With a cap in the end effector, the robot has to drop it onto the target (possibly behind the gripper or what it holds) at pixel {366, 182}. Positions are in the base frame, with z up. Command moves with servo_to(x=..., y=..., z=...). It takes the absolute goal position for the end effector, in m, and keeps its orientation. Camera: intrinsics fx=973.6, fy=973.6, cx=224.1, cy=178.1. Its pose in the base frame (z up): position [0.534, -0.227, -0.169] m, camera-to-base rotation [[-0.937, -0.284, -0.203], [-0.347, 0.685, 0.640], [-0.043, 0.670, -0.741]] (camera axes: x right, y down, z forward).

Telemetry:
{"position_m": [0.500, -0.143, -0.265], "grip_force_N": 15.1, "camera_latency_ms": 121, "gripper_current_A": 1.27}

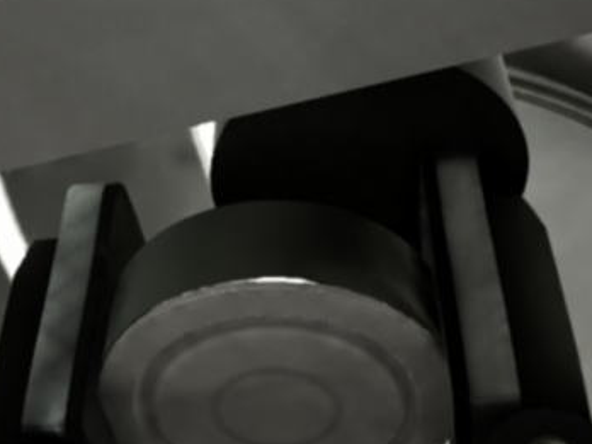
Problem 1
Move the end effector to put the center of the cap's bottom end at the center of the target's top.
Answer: servo_to(x=0.493, y=-0.156, z=-0.281)

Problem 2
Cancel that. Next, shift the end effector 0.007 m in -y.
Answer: servo_to(x=0.500, y=-0.150, z=-0.265)
